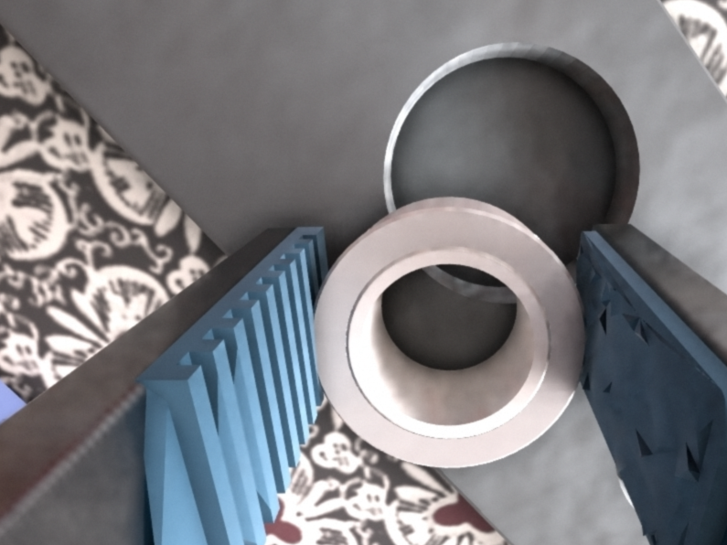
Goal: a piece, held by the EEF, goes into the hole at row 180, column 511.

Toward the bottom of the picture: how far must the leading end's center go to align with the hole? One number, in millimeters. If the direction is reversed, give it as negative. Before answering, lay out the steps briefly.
Leading end at [449, 307], hole at [511, 180]
Gap along the axis ≈ 0.5 mm
Pushed straight in, it lands at [449, 306]
Its miss has a component of 125.8 px toward the bottom of the picture
Scale that way ≈ 5.62 px/mm
Offset = 125.8 / 5.62 = 22.4 mm
So: -22.4

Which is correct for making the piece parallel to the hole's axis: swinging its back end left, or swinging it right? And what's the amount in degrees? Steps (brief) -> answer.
Leading end at [449, 307]
10 mm back along its center line: [448, 326]
If it were straight, that would be at [449, 326]
The difference has a component of 1.2 px left
At about 6.28 px/mm, that's 1.2 / 6.28 = 0.2 mm
Its back end leans asin(0.2 / 10) = 1° that way, so its leading end points right
So: Right, 1°

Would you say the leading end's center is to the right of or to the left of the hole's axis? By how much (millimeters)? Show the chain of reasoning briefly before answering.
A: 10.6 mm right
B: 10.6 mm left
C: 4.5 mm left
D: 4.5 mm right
Leading end at [449, 307], hole at [511, 180]
Gap along the axis ≈ 0.5 mm
Pushed straight in, it lands at [449, 306]
Its miss has a component of 60.3 px left
Scale that way ≈ 5.7 px/mm
Offset = 60.3 / 5.7 = 10.6 mm
So: B

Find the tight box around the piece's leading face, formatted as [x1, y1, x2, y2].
[339, 197, 559, 406]

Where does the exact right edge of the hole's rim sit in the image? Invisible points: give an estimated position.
[639, 180]

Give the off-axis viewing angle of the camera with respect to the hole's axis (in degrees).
8°

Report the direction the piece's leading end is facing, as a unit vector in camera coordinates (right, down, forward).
[0.02, -0.23, 0.97]

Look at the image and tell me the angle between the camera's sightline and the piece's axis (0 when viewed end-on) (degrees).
18°
